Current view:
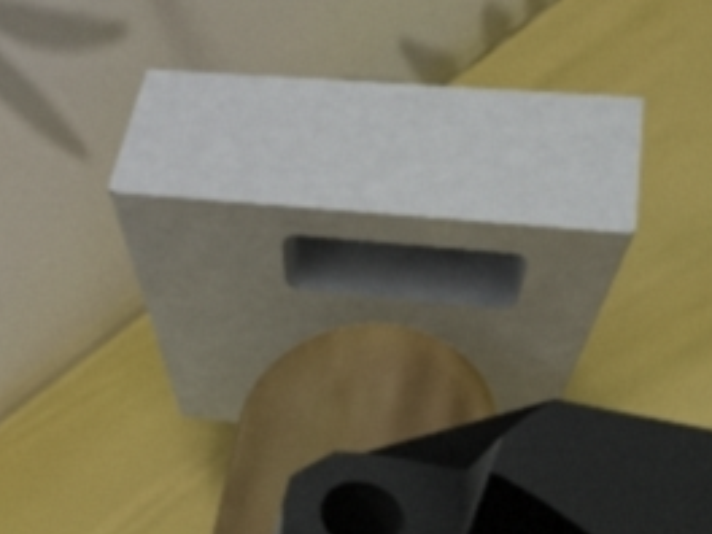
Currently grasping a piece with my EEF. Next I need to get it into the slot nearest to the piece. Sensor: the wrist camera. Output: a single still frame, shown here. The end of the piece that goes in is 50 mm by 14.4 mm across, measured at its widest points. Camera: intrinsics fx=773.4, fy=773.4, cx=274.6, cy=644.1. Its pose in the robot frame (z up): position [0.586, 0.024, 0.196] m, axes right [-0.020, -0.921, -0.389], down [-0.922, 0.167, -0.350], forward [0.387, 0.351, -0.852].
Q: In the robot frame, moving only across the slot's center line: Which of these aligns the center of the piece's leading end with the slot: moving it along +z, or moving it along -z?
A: -z

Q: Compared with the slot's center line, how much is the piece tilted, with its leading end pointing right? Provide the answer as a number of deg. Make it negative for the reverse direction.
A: 0

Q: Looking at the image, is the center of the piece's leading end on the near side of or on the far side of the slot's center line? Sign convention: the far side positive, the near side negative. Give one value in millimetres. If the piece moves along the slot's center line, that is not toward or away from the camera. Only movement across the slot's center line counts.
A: -0.7

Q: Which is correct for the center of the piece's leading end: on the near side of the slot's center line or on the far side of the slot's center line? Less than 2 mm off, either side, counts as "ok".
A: ok

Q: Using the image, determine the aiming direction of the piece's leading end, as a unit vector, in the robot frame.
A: [0.98, -0.22, 0.00]

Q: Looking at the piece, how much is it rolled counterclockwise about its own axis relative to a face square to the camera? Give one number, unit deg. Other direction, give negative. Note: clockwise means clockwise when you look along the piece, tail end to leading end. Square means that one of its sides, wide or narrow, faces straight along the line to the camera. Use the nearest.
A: 6

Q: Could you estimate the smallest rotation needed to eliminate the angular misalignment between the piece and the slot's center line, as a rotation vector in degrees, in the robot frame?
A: [0, 0, 0]

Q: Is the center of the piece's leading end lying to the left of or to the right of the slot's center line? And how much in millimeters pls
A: 1.1 mm left

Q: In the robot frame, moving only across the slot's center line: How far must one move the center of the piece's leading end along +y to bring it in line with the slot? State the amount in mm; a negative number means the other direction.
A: -0.7

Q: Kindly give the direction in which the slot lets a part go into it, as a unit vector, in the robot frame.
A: [0.98, -0.22, 0.00]

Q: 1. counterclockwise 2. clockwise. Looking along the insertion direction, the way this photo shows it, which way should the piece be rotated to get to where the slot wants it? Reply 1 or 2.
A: 2

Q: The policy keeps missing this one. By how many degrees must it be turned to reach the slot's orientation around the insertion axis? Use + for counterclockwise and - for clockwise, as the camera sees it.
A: -2°
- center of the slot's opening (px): [400, 272]
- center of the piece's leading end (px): [383, 341]
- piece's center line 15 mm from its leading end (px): [373, 403]
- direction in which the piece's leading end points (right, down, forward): [0.18, -0.94, 0.30]
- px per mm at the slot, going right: 4.7
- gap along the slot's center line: 18.7 mm
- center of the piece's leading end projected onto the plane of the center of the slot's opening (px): [396, 269]
